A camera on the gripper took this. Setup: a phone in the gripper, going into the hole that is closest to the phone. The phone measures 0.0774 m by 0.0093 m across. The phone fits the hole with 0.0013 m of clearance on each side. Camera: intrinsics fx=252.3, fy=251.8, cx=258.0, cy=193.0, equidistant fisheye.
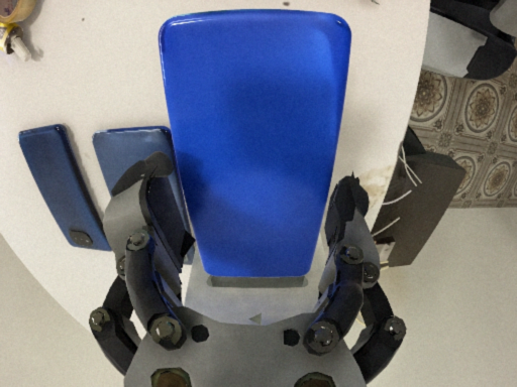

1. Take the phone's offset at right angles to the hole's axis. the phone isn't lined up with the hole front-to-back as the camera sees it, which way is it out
forward, toward the camera

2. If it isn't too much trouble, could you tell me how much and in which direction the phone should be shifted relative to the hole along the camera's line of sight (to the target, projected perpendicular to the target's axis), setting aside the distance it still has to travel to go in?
2 mm away from the camera

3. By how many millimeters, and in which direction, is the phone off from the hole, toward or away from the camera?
2 mm toward the camera
